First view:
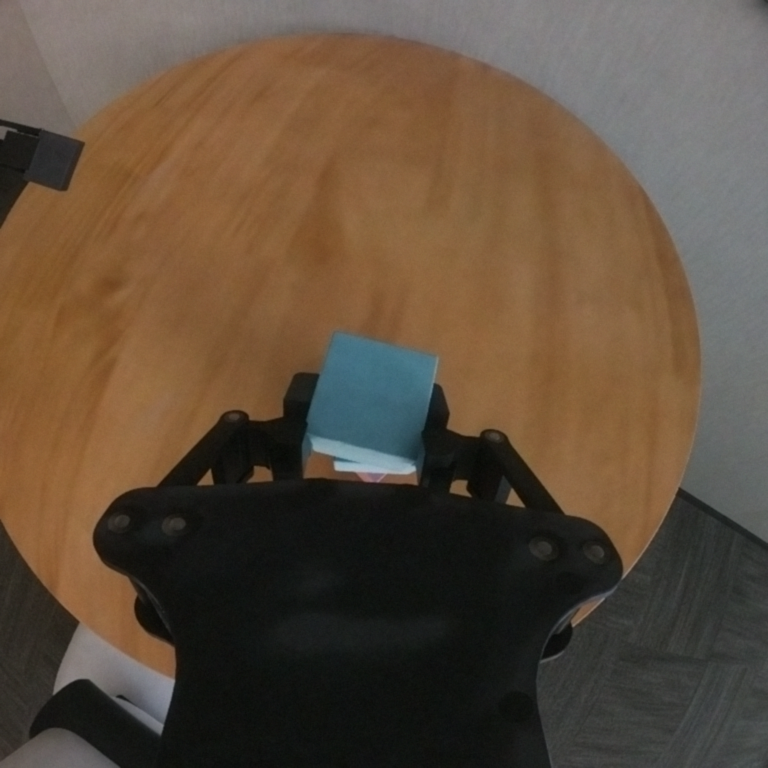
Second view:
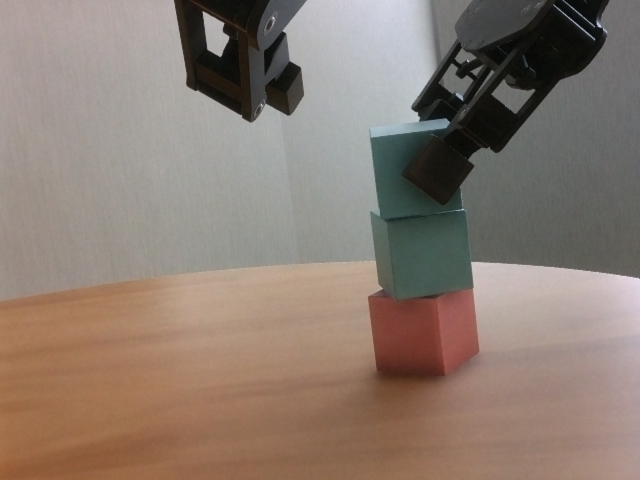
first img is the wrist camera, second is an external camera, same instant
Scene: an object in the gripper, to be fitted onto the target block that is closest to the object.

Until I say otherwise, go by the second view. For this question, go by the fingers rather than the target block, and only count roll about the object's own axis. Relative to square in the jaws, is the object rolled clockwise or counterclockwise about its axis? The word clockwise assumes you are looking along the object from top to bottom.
Clockwise
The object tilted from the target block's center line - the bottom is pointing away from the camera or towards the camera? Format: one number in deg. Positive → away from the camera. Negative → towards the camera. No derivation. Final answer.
+1.9
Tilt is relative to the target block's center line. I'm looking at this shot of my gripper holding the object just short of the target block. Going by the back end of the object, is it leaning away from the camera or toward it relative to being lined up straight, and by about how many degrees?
Toward the camera, 1.9°
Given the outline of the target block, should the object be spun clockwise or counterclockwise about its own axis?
Counterclockwise
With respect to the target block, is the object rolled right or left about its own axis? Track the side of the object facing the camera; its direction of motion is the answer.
Left
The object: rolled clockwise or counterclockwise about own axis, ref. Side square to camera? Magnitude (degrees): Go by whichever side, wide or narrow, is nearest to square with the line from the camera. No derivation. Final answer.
Counterclockwise, 2.8°
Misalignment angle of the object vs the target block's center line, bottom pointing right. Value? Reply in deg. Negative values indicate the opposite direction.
-0.1
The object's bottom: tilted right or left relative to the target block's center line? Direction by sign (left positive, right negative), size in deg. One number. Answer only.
+0.1
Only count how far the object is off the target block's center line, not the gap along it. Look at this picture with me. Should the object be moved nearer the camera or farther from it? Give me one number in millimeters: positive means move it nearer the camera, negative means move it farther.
-4.2 mm
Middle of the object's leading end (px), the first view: [368, 419]
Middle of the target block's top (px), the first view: [380, 420]
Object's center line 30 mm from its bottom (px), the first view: [373, 392]
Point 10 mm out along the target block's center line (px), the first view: [384, 413]
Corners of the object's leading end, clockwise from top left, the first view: [337, 367], [421, 388], [402, 473], [313, 450]
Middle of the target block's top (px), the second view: [416, 210]
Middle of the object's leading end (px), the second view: [418, 207]
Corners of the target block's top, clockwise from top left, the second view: [368, 210], [443, 199], [466, 209], [386, 221]
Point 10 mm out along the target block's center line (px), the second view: [413, 184]
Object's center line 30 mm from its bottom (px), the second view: [410, 127]
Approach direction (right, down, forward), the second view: [0.13, 0.98, 0.18]
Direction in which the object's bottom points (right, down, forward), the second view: [0.13, 0.97, 0.21]
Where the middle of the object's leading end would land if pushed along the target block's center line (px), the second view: [419, 211]
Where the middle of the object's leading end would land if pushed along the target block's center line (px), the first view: [368, 420]
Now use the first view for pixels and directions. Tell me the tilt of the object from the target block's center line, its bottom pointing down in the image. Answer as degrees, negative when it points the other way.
+0.4
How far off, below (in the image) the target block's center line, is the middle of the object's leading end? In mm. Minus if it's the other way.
-0.1
